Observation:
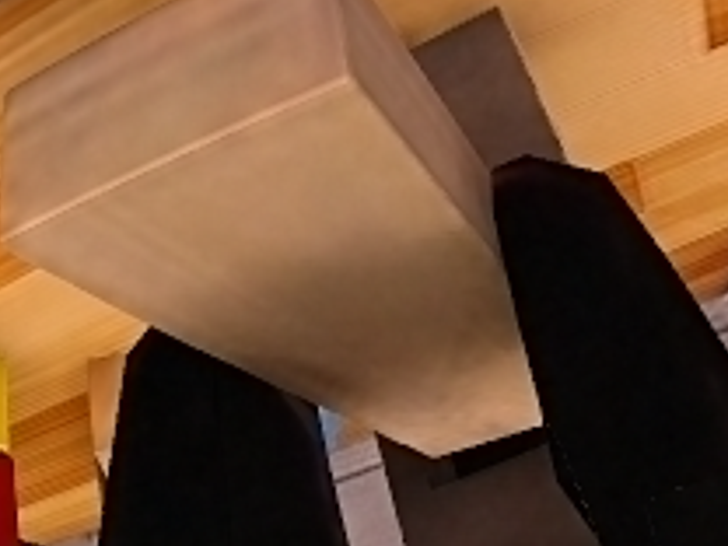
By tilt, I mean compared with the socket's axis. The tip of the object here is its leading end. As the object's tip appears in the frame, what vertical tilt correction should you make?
Tip tilted down

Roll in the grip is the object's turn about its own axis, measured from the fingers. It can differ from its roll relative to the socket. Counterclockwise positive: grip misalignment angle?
-3°

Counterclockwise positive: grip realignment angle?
+3°

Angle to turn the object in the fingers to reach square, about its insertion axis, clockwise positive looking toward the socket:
-3°

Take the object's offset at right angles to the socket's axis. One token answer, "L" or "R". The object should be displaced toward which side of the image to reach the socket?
L

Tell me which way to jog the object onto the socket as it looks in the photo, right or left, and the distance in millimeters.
Left, 2 millimeters

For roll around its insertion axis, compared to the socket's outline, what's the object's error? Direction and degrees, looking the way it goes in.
Clockwise 5°

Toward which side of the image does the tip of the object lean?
Left

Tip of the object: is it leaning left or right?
Left.

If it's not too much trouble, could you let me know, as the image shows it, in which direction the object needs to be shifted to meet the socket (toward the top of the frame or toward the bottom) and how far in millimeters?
Toward the bottom of the frame, 2 mm

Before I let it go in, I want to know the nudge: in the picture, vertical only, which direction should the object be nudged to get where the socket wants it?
Down
